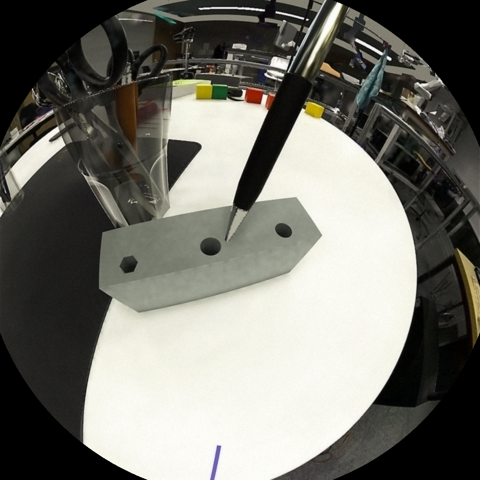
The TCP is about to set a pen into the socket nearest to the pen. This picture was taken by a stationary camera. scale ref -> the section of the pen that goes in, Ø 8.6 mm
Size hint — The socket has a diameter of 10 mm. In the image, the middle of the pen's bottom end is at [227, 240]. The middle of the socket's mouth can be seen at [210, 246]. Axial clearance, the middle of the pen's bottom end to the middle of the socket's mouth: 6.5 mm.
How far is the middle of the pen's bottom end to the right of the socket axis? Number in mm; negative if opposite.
7

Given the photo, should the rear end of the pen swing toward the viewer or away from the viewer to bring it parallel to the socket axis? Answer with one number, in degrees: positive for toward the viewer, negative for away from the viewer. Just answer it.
11

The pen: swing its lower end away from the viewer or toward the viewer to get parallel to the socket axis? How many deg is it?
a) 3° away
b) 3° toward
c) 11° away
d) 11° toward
c

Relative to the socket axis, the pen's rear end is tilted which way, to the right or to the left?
right

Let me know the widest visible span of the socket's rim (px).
21

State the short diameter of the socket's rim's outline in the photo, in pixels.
18

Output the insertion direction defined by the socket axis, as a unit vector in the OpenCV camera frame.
[-0.15, 0.55, 0.82]

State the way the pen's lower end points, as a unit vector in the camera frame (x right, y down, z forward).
[-0.33, 0.67, 0.67]

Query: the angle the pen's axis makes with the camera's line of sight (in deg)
46

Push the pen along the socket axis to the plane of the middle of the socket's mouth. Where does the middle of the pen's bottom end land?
[225, 248]

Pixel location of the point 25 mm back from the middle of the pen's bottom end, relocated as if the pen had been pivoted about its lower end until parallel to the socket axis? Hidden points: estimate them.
[233, 199]
